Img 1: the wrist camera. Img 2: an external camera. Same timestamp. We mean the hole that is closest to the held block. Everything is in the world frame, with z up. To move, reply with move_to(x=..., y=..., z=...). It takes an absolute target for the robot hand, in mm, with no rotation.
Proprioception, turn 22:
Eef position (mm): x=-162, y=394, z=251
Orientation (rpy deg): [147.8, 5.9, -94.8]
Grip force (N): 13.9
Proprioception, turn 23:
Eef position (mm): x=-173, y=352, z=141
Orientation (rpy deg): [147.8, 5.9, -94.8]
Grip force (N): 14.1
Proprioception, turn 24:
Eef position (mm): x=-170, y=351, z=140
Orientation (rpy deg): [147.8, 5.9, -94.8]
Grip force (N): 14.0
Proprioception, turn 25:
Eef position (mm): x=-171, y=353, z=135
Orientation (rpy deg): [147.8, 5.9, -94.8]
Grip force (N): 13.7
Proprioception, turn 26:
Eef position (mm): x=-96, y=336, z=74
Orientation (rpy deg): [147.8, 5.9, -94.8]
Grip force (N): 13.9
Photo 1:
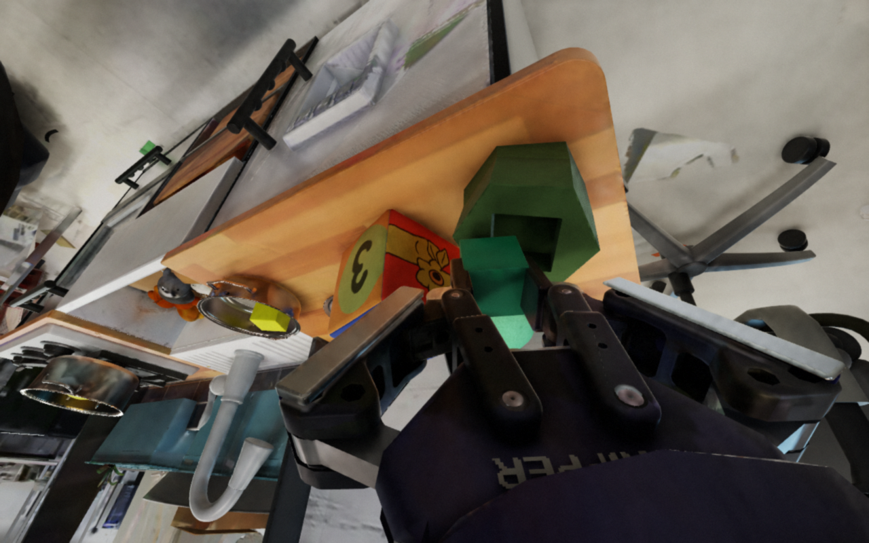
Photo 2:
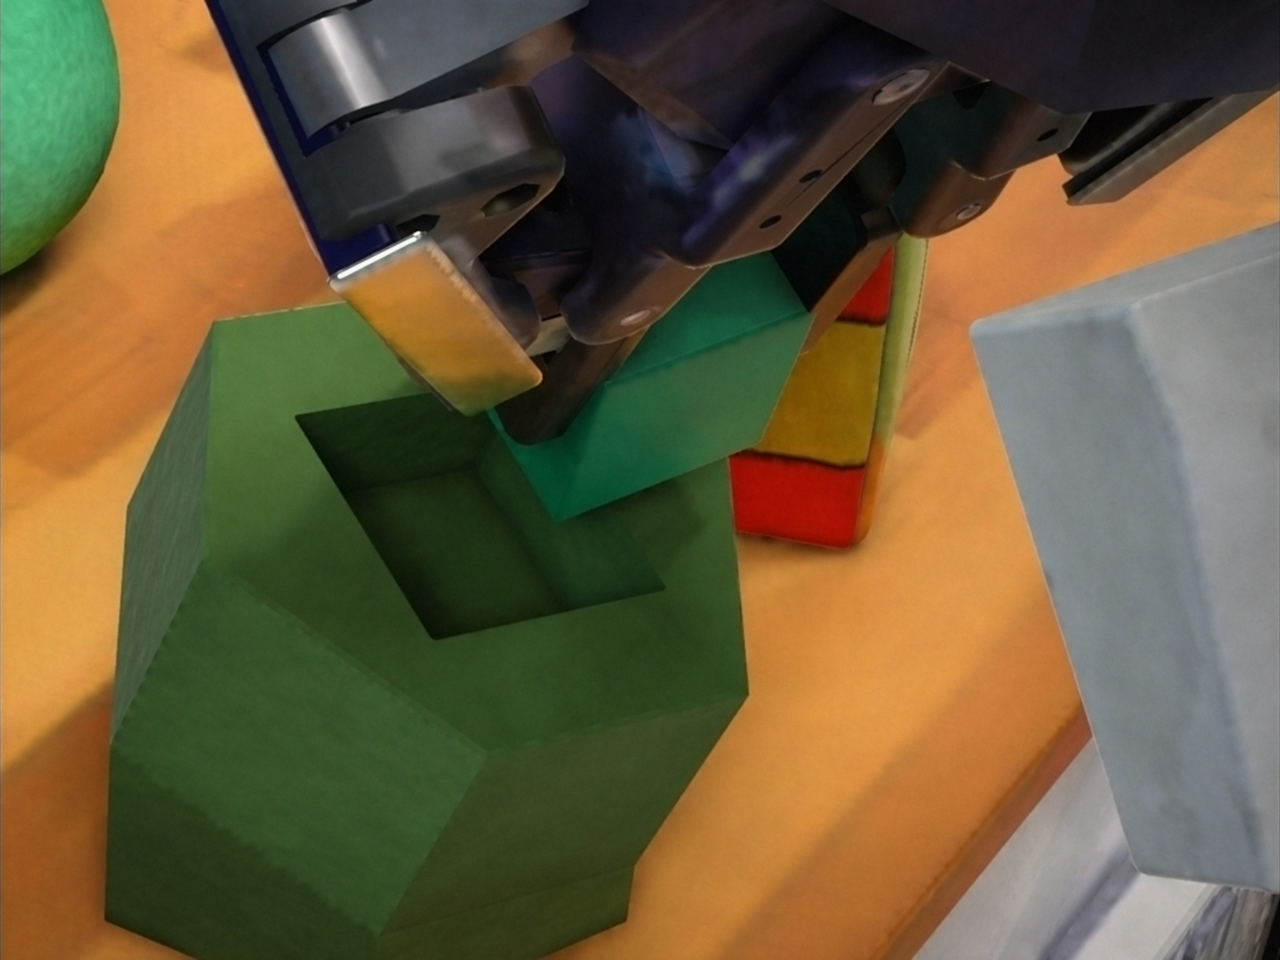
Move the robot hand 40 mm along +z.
move_to(x=-96, y=336, z=114)
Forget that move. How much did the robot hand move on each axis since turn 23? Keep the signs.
x=77, y=-16, z=-67
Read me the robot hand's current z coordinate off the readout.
74
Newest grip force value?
13.9 N
